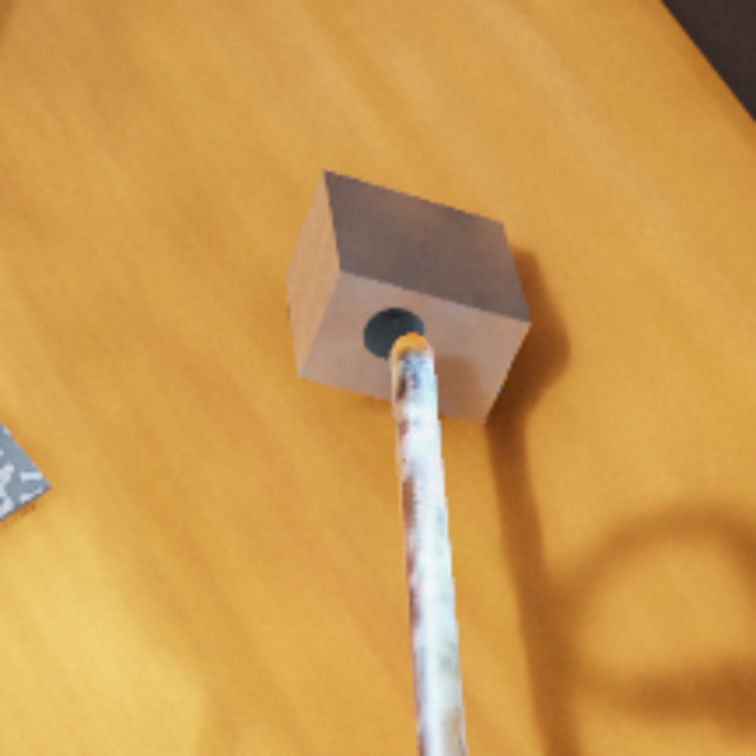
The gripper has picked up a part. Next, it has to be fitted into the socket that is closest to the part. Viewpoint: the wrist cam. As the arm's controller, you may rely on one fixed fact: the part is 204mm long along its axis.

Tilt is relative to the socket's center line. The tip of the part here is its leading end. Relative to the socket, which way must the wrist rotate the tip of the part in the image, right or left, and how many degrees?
Left, 2.6 degrees
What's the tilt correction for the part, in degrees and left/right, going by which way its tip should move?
2.6° left
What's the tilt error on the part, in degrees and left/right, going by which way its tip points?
2.6° right
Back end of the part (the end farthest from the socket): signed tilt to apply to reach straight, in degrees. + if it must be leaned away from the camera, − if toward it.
-12.6°
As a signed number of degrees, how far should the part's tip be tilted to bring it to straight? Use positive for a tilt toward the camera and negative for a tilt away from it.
-12.6°
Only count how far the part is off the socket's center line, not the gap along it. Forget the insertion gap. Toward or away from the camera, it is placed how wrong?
Too much toward the camera
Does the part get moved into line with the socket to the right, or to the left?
left
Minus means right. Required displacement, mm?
2.3 mm
